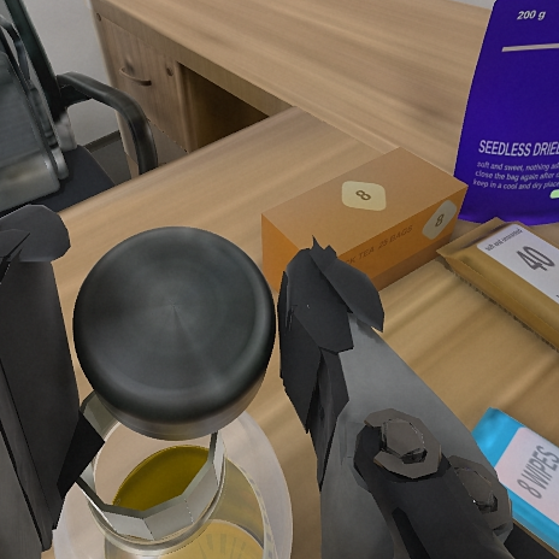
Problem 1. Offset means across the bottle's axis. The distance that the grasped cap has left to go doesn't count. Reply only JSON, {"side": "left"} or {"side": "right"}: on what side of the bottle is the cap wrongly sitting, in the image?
{"side": "right"}
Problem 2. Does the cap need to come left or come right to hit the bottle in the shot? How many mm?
Left, 13.5 mm
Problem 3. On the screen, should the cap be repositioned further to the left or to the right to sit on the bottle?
It should be repositioned further to the left.
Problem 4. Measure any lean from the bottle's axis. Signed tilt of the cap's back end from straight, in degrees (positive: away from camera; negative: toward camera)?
-13°
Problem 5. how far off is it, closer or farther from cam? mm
farther, 8.0 mm
